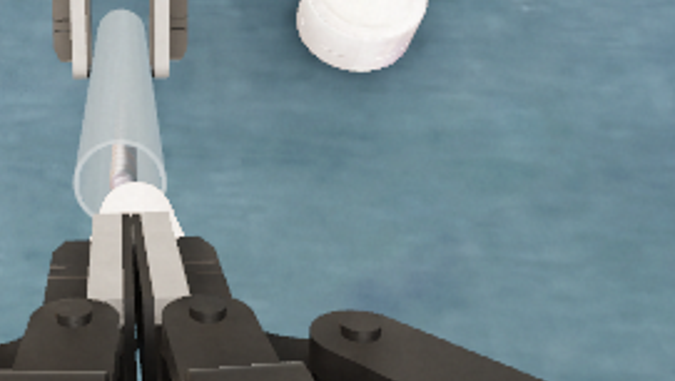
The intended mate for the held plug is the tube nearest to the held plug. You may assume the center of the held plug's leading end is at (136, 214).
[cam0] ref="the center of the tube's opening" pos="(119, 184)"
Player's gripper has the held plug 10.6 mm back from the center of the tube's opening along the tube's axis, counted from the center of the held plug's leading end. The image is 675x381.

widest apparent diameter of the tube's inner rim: 82 px
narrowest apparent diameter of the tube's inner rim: 77 px
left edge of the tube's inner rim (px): (78, 185)
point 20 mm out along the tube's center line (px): (120, 218)
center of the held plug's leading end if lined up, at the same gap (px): (120, 201)
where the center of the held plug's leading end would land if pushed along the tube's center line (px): (135, 196)
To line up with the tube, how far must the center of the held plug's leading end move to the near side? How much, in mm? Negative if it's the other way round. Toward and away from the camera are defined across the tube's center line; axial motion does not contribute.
3.0
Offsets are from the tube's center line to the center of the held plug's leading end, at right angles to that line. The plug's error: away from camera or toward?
Away from the camera.
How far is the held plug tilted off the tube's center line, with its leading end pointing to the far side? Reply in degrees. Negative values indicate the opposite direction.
-2
